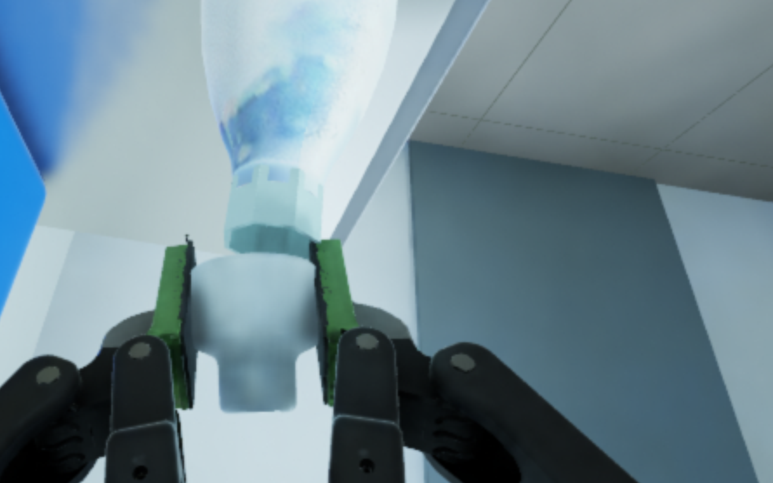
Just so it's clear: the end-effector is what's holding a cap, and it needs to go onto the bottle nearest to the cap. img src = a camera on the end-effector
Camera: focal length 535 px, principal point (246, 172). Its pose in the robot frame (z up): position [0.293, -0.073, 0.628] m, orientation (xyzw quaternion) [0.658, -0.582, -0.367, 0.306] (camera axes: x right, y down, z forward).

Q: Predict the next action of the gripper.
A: Tilt the cap's rear end 8.9° left and 8.0° towards the camera, pivoting on its leading end. Shift the cap 4 mm right and 3 mm away from the camera. Then slide it straight on.
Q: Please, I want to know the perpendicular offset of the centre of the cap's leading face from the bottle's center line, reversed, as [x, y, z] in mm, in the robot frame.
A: [-3.0, -4.1, 0.0]
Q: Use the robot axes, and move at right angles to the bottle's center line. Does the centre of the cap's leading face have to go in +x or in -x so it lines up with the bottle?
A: -x
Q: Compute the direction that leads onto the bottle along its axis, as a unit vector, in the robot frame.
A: [0.00, 0.00, -1.00]
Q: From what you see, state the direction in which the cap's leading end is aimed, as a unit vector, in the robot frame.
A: [0.13, 0.16, -0.98]
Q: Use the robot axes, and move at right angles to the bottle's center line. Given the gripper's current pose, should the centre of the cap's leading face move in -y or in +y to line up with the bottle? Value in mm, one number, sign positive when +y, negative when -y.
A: -4
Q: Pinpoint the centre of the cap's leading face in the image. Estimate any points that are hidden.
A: (253, 269)
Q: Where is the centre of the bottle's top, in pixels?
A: (270, 245)
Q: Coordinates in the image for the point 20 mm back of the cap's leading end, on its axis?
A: (256, 344)
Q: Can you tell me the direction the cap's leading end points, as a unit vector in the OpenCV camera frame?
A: [-0.03, -0.91, 0.42]
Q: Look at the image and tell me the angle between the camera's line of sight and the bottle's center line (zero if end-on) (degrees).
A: 64.5
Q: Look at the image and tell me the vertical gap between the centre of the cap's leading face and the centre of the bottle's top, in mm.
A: 9
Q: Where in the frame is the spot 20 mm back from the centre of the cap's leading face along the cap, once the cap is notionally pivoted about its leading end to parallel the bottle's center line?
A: (244, 342)
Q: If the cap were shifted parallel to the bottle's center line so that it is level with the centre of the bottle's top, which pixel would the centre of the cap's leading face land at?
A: (257, 238)
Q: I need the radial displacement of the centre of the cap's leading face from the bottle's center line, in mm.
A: 5
